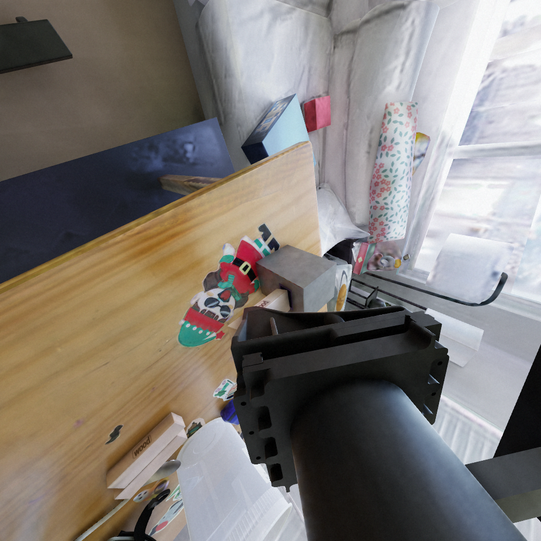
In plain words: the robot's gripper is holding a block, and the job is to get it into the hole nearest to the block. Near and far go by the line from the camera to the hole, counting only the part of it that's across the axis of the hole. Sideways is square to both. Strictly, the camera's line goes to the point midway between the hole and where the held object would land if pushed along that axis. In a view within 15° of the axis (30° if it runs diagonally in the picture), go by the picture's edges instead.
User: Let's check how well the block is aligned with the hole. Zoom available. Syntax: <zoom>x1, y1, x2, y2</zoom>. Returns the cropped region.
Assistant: <zoom>230, 260, 330, 360</zoom>
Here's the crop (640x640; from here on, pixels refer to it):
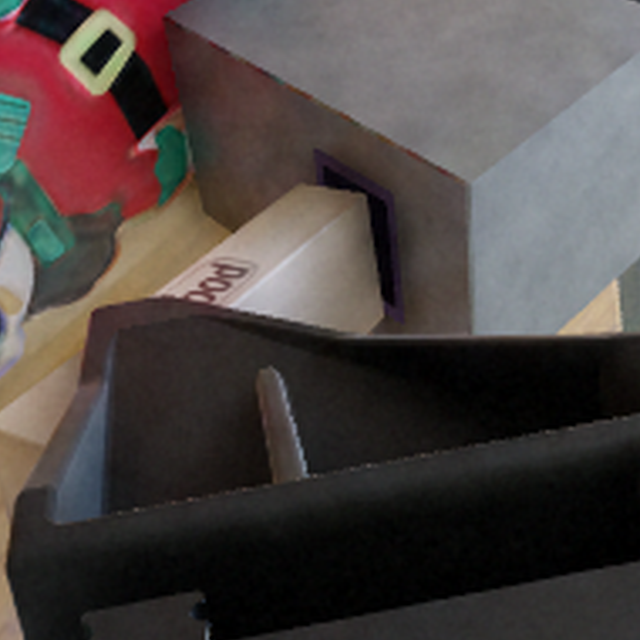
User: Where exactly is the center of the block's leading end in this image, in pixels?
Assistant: [342, 249]
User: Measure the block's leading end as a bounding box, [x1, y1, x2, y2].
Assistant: [298, 181, 386, 317]
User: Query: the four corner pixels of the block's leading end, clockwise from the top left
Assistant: [298, 181], [368, 192], [386, 317], [318, 302]
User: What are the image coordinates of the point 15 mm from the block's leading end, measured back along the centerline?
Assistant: [295, 291]
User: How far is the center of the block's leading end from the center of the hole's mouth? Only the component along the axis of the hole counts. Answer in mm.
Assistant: 5 mm
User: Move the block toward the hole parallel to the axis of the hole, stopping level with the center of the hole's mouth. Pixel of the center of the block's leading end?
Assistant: [363, 233]
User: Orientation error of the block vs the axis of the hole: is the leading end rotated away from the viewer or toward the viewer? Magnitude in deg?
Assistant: 18° away
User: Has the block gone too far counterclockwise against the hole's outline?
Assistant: Yes
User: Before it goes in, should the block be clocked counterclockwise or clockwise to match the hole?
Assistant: clockwise
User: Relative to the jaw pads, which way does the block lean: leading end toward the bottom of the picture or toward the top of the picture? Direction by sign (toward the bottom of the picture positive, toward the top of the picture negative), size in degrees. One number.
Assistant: 0
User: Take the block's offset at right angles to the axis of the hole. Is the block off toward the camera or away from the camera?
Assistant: toward the camera
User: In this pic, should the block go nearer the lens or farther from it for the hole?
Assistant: Farther
